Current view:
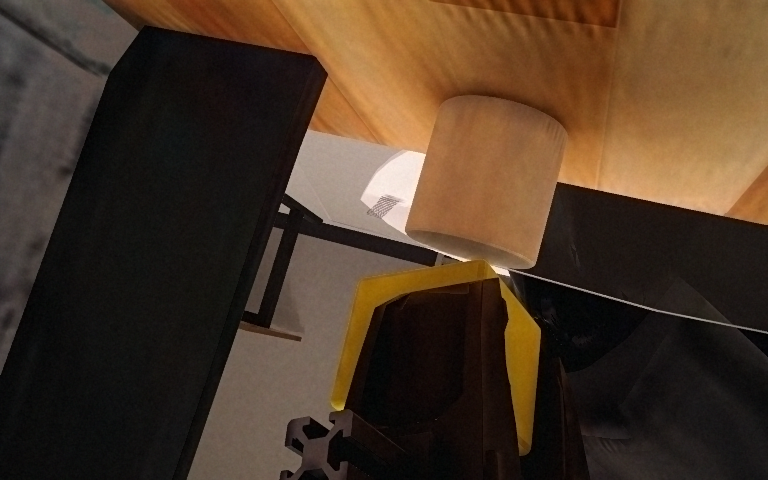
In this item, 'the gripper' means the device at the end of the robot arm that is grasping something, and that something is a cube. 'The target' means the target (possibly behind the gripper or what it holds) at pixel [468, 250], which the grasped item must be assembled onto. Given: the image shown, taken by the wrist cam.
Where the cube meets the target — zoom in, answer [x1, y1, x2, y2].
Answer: [290, 120, 590, 420]
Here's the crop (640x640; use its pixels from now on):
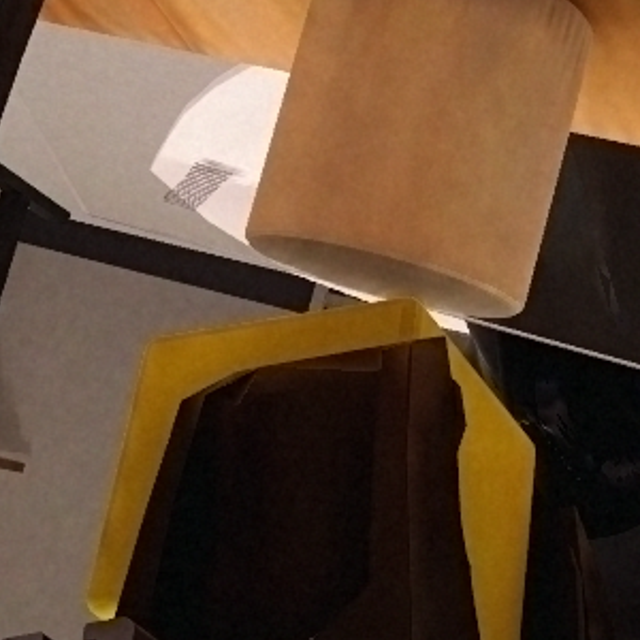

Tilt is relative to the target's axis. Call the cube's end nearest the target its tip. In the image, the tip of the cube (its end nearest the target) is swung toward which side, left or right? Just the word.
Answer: left

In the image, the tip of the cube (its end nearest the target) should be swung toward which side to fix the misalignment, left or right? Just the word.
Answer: right

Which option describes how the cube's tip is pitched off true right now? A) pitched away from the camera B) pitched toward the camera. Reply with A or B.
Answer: A

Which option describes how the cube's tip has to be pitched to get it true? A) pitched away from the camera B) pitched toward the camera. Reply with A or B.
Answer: B

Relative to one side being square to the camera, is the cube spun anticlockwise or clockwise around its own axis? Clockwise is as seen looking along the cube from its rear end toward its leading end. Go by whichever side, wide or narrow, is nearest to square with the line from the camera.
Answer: anticlockwise

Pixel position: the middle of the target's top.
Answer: x=379, y=279

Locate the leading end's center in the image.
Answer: x=343, y=388

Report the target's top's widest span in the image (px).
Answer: 286 px

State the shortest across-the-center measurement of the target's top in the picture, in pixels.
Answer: 42 px

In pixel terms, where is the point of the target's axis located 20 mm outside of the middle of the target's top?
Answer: x=327, y=472

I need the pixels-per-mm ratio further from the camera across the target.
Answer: 1.5

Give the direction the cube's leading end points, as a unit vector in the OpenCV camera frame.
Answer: [0.18, -0.82, 0.54]

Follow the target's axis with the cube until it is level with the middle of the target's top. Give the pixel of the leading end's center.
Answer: x=374, y=277

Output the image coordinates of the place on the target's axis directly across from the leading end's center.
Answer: x=349, y=390
